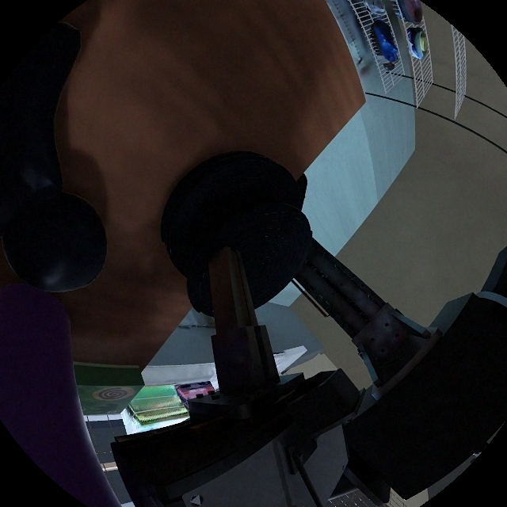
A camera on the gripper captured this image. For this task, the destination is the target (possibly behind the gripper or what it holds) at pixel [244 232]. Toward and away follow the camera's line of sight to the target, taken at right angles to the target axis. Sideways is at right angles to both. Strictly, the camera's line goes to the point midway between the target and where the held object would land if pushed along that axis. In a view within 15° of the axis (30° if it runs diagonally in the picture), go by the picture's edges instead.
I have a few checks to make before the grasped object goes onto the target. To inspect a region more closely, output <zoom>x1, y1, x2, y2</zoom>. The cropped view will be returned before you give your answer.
<zoom>90, 110, 340, 360</zoom>
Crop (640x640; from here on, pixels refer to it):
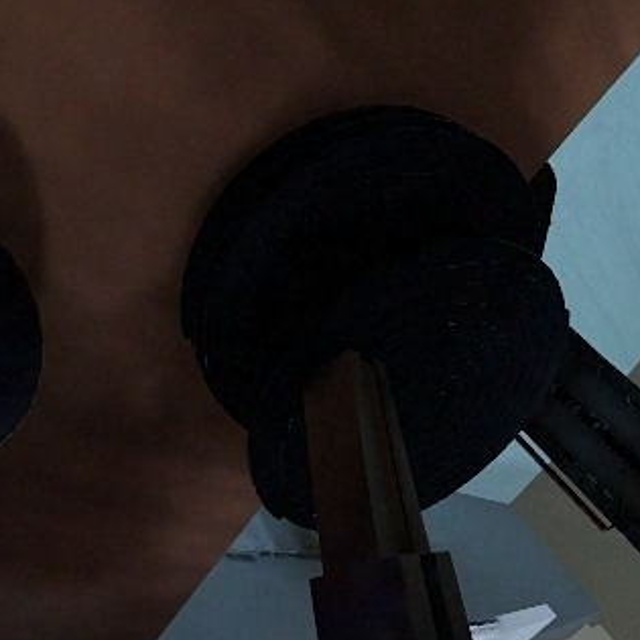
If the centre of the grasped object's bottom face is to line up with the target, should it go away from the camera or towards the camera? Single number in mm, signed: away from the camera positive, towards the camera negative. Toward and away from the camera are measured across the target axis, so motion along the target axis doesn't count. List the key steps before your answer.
Leading end at (424, 405), target at (395, 313)
Gap along the axis ≈ 18.0 mm
Pushed straight on, it lands at (396, 372)
Its miss has a component of 43.8 px away from the camera
Scale that way ≈ 2.03 px/mm
Offset = 43.8 / 2.03 = 21.6 mm
Final answer: -21.6
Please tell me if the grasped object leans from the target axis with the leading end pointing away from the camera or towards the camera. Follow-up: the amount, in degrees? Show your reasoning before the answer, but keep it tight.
If it were straight, the grasped object would be seen about 56° from end-on
It's seen about 57° from end-on
Its tail end leans 57 - 56 = 1° away from the camera, so its leading end points towards the camera
Final answer: 1 degree towards
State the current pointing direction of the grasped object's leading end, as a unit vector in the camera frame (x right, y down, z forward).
[-0.53, -0.60, 0.60]
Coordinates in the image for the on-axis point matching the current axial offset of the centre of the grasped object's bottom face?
(427, 345)
